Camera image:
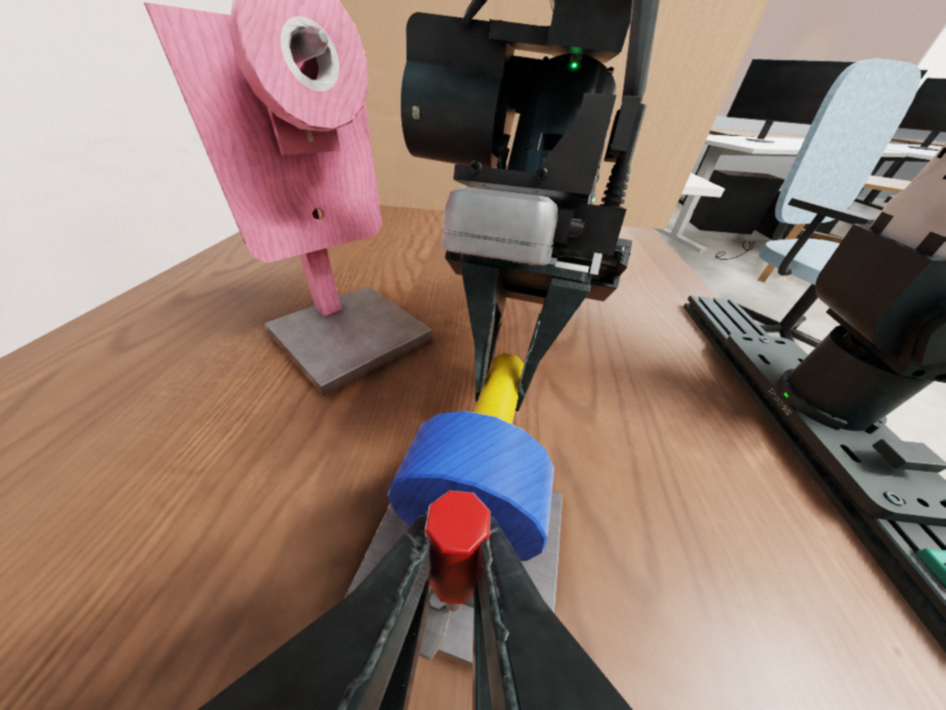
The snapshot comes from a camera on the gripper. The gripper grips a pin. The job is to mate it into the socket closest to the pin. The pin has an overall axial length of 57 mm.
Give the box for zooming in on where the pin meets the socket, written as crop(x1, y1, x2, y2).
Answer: crop(390, 540, 500, 650)
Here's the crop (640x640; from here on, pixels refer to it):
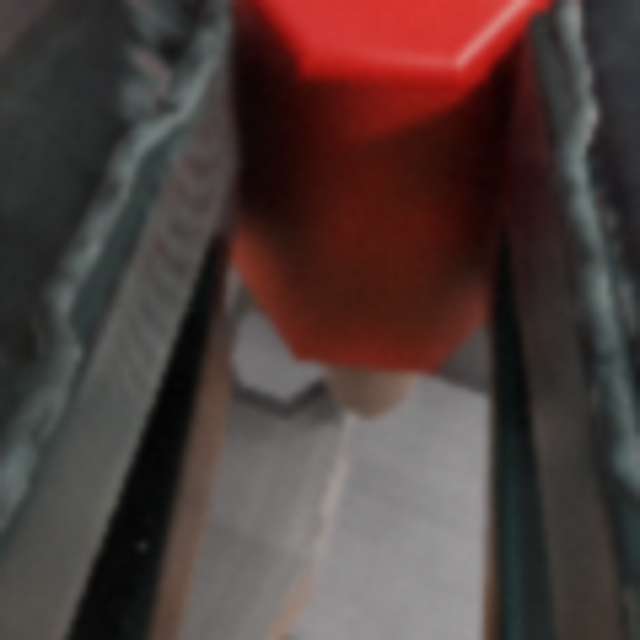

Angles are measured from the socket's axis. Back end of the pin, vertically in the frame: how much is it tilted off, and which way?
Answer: 5.5°, up

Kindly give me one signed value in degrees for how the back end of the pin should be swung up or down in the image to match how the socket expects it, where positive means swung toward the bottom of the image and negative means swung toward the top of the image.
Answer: +5.5°

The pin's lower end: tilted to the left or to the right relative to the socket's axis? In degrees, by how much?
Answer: 0.1 degrees left

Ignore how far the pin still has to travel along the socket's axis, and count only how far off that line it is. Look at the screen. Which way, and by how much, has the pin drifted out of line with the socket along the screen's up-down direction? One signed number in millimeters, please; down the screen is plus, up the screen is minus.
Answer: +4 mm

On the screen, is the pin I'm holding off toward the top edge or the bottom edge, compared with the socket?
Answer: bottom
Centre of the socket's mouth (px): (284,318)
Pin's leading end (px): (369,394)
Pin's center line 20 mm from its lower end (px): (377,251)
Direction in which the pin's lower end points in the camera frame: [-0.06, 0.82, 0.57]
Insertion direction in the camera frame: [-0.06, 0.76, 0.65]
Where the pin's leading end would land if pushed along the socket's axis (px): (368,408)
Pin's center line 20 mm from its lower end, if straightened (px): (375,296)
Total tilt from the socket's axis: 5.5 degrees
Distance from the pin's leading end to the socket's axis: 7 mm
